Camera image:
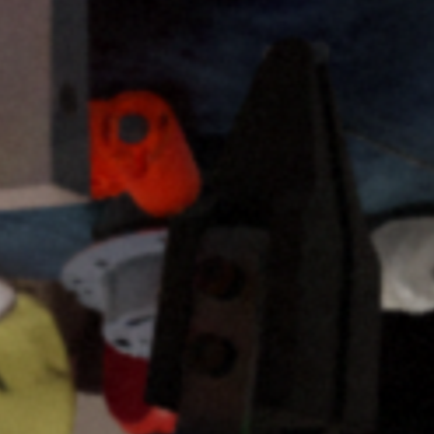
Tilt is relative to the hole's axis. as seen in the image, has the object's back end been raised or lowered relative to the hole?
it's been raised.
